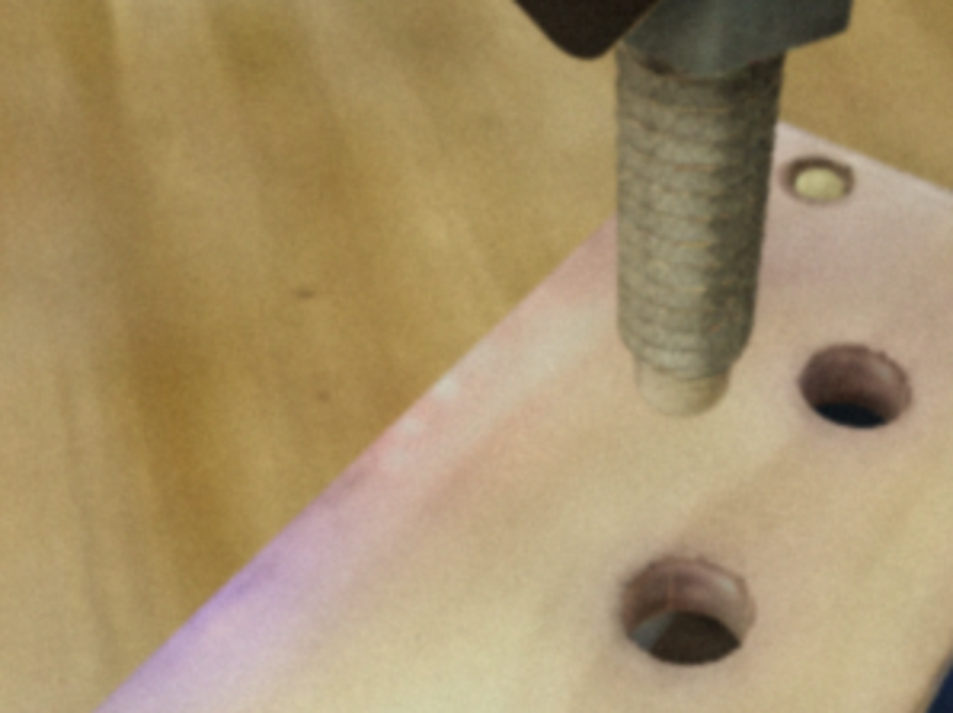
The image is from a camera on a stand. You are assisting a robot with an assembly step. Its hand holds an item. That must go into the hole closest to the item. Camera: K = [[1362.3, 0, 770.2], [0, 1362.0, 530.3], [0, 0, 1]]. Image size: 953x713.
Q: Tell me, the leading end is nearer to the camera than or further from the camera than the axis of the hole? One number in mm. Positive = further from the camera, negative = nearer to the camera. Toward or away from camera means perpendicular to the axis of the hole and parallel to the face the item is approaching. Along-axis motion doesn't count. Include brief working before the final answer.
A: Leading end at [682, 382], hole at [687, 608]
Gap along the axis ≈ 34.1 mm
Pushed straight in, it lands at [669, 604]
Its miss has a component of 3.0 px further from the camera
Scale that way ≈ 7.56 px/mm
Offset = 3.0 / 7.56 = 0.4 mm
So: 0.4
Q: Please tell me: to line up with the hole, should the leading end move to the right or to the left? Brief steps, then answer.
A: Leading end at [682, 382], hole at [687, 608]
Gap along the axis ≈ 34.1 mm
Pushed straight in, it lands at [669, 604]
Its miss has a component of 18.9 px to the left
Scale that way ≈ 9.25 px/mm
Offset = 18.9 / 9.25 = 2.0 mm
So: right
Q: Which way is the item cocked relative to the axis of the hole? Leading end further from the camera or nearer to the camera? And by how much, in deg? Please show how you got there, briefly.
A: If it were straight, the item would be seen about 44° from end-on
It's seen about 38° from end-on
Its upper end leans 44 - 38 = 6° nearer to the camera, so its leading end points further from the camera
So: 6° further
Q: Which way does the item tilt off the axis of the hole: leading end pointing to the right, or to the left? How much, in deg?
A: 0°
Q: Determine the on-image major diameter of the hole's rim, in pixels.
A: 131
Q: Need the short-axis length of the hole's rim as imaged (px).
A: 107
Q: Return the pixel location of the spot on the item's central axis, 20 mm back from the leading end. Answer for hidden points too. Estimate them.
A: [691, 220]
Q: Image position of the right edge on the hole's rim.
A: [753, 612]
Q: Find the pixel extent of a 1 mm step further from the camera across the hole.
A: 7.6
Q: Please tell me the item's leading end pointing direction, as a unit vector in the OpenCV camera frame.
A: [-0.09, 0.53, 0.84]
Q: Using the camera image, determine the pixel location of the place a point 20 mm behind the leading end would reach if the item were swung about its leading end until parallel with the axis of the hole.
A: [692, 201]
